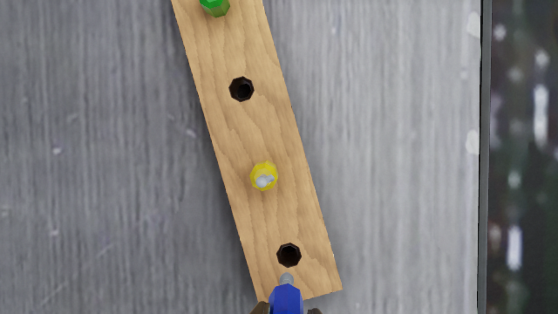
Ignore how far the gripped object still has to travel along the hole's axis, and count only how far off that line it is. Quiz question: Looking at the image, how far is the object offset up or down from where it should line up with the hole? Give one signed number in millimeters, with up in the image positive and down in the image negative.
+2.1 mm

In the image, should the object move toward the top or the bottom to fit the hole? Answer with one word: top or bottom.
bottom

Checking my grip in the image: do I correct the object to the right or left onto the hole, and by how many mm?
Right, 0.8 mm

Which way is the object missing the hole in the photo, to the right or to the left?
It's missing it to the left.

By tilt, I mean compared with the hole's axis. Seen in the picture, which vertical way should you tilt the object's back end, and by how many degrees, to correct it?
Up, 8°

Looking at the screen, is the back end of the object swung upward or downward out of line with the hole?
downward
